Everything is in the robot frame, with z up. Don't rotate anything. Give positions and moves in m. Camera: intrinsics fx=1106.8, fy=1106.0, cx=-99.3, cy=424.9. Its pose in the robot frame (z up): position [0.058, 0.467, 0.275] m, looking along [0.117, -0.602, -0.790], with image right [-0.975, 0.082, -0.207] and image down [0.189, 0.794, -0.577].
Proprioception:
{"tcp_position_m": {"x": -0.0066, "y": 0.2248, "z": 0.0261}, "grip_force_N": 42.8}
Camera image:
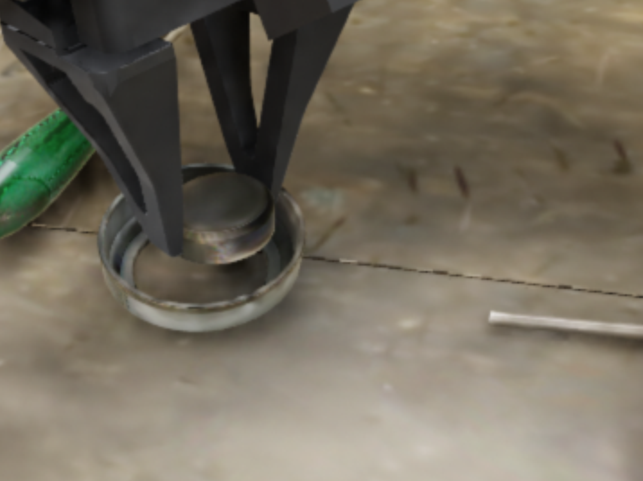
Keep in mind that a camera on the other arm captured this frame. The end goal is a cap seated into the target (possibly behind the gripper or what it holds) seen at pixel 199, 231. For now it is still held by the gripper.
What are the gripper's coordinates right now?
{"x": -0.0066, "y": 0.2248, "z": 0.0261}
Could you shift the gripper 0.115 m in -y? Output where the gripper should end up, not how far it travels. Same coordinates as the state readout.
{"x": -0.0066, "y": 0.1098, "z": 0.0261}
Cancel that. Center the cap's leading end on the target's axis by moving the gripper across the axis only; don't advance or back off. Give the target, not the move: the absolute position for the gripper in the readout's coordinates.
{"x": -0.0027, "y": 0.2162, "z": 0.0261}
